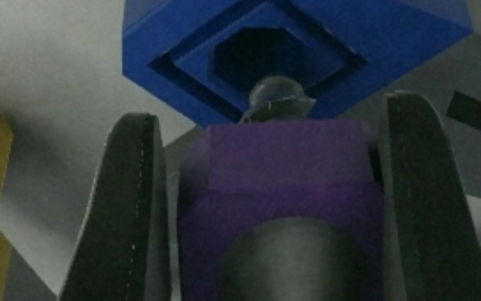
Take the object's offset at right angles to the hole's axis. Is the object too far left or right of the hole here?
right
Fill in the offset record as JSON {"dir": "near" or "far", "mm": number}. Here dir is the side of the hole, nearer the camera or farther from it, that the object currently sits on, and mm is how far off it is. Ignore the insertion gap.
{"dir": "far", "mm": 2.6}
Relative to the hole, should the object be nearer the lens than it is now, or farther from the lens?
Nearer
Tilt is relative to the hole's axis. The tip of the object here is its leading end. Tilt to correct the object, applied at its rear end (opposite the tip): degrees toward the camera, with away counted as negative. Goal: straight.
-17°
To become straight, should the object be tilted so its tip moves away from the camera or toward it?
It should be tilted so its tip moves toward the camera.
